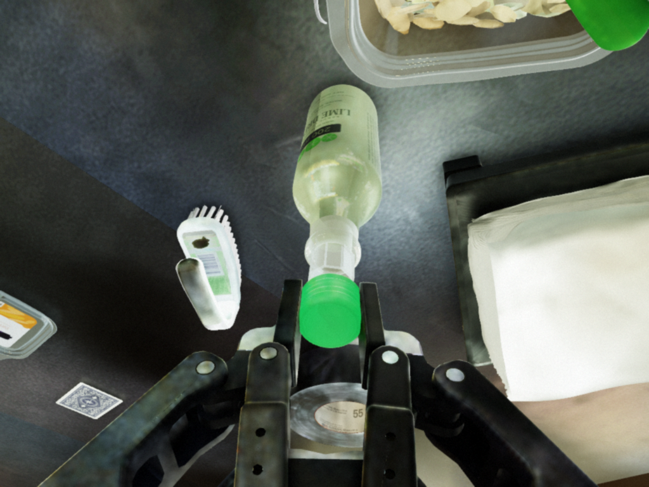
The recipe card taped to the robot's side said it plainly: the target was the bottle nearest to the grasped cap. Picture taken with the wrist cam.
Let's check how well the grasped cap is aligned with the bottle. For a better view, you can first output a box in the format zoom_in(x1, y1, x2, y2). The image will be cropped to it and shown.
zoom_in(270, 250, 380, 360)
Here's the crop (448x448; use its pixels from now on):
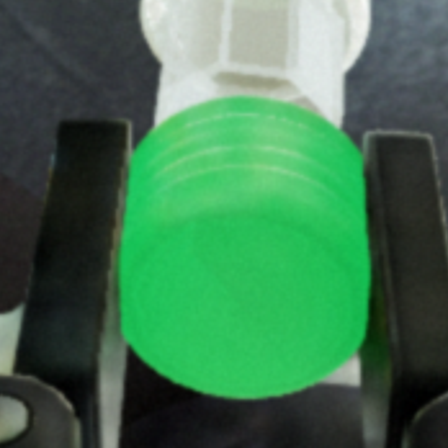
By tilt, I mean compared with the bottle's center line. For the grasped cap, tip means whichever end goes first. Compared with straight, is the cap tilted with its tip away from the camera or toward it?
It's tilted with its tip away from the camera.
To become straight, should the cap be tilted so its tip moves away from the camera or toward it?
It should be tilted so its tip moves toward the camera.
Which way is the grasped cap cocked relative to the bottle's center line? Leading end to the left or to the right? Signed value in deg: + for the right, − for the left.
0
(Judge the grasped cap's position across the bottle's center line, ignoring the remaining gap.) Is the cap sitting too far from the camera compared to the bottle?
Yes
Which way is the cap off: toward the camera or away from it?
Away from the camera, 3.5 mm.
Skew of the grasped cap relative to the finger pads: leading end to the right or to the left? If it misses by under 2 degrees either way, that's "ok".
ok
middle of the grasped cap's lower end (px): (248, 189)
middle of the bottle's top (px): (246, 130)
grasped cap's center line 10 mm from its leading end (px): (245, 252)
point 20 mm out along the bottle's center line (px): (234, 284)
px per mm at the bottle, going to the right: 9.7
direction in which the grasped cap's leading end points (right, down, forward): [0.05, -0.50, 0.86]
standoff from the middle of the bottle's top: 4.9 mm
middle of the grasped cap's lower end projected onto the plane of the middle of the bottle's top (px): (251, 153)
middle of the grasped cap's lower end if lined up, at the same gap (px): (243, 165)
